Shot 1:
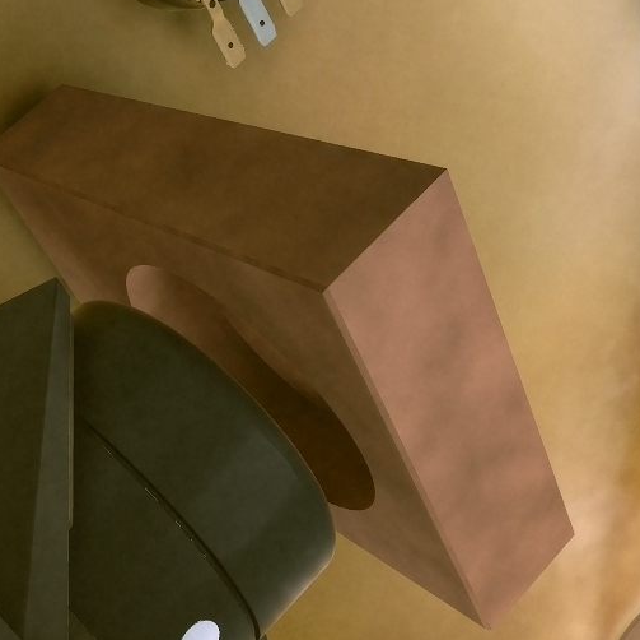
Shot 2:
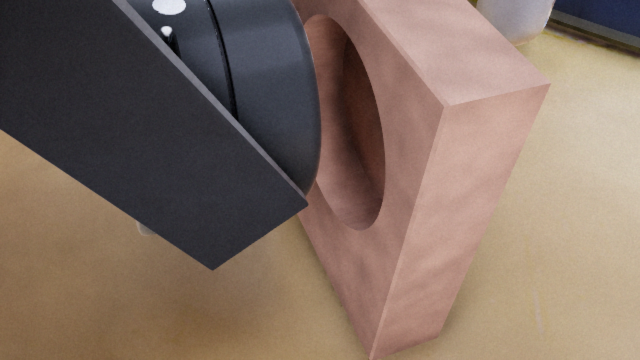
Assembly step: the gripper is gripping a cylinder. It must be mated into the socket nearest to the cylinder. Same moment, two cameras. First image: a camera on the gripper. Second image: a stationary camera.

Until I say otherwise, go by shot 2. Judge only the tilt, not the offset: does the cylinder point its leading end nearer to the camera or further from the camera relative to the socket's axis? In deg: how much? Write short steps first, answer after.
Leading end at (286, 94)
10 mm back along its center line: (247, 99)
If it were straight, that would be at (248, 101)
The difference has a component of 0.1 px further from the camera
At about 0.98 px/mm, that's 0.1 / 0.98 = 0.1 mm
Its tail end leans asin(0.1 / 10) = 1° that way, so its leading end points nearer to the camera
Final answer: Nearer, 1°
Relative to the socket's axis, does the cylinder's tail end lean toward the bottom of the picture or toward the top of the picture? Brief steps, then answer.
Leading end at (286, 94)
10 mm back along its center line: (247, 99)
If it were straight, that would be at (248, 101)
The difference has a component of 2.3 px toward the top of the picture
At about 4.1 px/mm, that's 2.3 / 4.1 = 0.6 mm
Its tail end leans asin(0.6 / 10) = 3° that way, so its leading end points toward the bottom of the picture
Final answer: Up
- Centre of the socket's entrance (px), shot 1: (242, 390)
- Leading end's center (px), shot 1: (207, 423)
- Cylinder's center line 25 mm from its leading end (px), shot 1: (95, 534)
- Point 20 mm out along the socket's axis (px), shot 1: (160, 472)
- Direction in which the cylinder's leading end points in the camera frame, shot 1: [0.71, -0.65, 0.26]
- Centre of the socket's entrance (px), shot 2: (333, 125)
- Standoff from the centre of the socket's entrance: 10.8 mm
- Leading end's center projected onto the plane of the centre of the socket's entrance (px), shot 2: (325, 86)
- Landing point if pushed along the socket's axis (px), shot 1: (253, 377)
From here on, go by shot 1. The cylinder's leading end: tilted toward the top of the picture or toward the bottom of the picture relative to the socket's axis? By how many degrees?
0°
